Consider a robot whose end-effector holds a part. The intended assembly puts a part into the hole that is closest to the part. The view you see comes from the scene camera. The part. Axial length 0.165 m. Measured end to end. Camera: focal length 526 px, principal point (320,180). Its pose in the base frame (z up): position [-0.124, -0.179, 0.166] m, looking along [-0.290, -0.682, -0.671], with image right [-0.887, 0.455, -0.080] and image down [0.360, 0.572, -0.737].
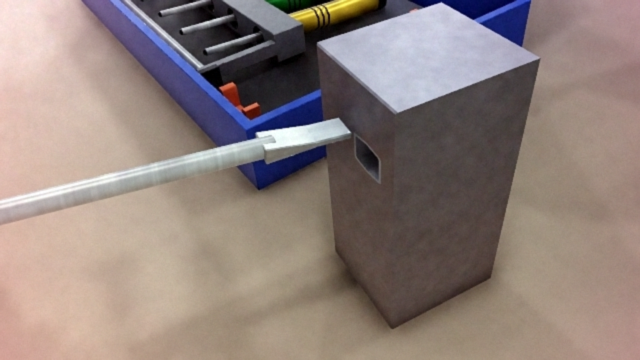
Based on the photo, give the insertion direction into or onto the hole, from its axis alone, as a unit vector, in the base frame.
[-1.00, 0.00, 0.00]

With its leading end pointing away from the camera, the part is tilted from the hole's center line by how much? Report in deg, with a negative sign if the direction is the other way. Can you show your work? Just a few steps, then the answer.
If it were straight, the part would be seen about 68° from end-on
It's seen about 68° from end-on
Its rear end leans 68 - 68 = 0°
Answer: 0

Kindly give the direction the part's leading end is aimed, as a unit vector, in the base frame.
[-0.99, 0.06, -0.09]

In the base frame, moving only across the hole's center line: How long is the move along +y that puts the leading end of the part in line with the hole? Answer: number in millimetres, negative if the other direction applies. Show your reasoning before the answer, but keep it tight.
Move down in the image ≈ 10.4 mm, along [0.00, 0.67, -0.74]
Move farther from the camera ≈ -5.2 mm, along [0.00, -0.74, -0.67]
y: 10.4 × 0.67 + -5.2 × -0.74 = 10.8 mm
Answer: 10.8

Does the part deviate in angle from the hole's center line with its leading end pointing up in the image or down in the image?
down

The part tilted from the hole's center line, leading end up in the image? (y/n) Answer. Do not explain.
no

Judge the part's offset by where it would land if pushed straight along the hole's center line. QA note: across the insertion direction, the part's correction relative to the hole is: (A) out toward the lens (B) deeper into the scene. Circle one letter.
A

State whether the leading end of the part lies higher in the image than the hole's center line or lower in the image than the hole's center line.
higher

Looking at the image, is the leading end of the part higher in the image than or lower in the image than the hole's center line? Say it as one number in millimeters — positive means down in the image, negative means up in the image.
-10.4
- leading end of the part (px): (345,127)
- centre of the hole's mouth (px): (367,158)
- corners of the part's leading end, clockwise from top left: (339,116), (352,133), (352,138), (339,122)
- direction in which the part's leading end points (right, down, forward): [0.92, -0.25, 0.31]
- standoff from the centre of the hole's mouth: 0.6 mm
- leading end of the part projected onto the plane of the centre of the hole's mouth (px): (347,126)
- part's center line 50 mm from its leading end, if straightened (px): (180,190)
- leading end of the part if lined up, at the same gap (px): (365,158)
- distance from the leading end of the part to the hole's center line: 11.6 mm
